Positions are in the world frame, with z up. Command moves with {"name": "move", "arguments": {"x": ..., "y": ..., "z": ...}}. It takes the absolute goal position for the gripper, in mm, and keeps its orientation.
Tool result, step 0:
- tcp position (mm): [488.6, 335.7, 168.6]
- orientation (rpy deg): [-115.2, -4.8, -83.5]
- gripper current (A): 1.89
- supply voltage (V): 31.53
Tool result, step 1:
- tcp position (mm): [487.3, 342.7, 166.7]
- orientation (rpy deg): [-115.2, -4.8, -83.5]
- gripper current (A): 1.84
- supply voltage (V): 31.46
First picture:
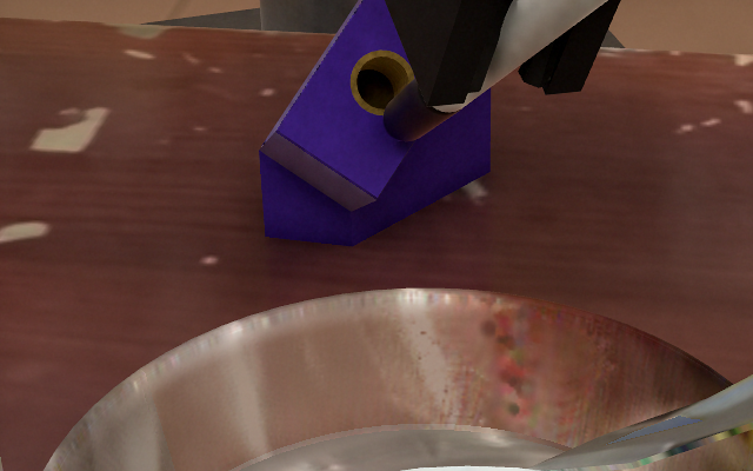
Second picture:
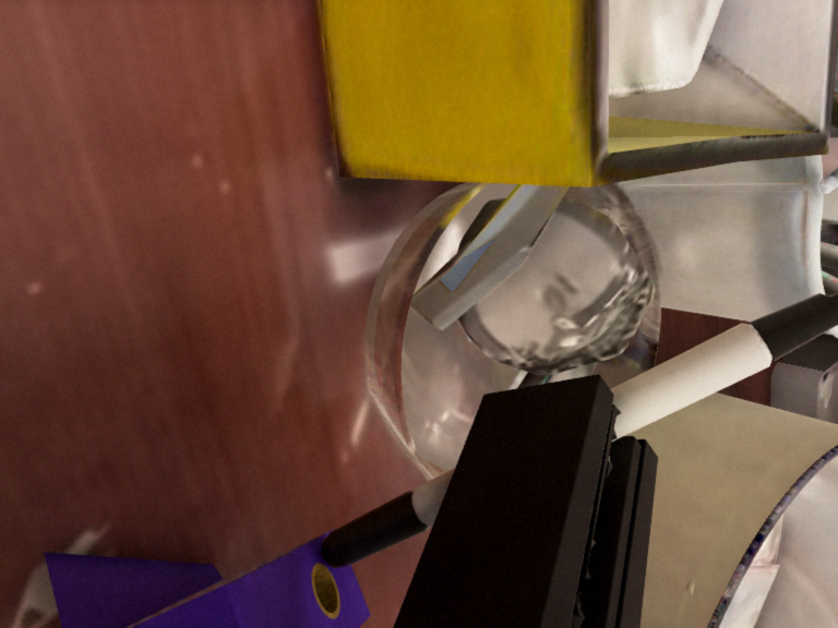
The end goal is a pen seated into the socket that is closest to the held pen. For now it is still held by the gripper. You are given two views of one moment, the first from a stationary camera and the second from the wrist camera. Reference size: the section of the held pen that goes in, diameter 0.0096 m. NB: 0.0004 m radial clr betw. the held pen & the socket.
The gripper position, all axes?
[487.3, 342.7, 166.7]
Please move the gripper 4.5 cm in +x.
{"name": "move", "arguments": {"x": 532.3, "y": 342.7, "z": 166.7}}
